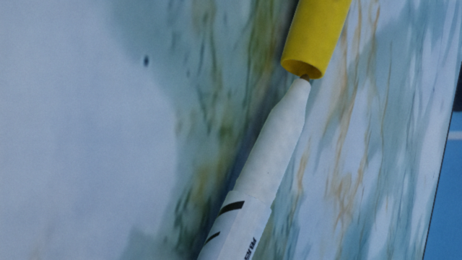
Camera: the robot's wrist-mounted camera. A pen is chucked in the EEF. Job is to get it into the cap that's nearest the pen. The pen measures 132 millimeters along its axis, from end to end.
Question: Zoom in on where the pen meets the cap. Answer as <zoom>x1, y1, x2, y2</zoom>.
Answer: <zoom>220, 10, 410, 200</zoom>
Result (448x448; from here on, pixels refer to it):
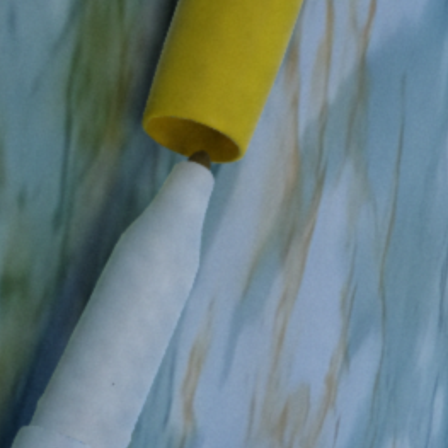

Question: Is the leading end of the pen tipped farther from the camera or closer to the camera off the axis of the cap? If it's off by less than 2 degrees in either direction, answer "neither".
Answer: farther
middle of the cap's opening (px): (192, 139)
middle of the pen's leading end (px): (204, 151)
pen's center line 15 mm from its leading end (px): (145, 282)
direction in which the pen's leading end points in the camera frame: [0.41, -0.85, 0.32]
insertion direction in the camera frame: [0.34, -0.92, 0.22]

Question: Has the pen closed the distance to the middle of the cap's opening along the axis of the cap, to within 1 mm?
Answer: yes
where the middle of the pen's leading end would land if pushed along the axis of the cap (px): (206, 146)
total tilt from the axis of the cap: 8 degrees
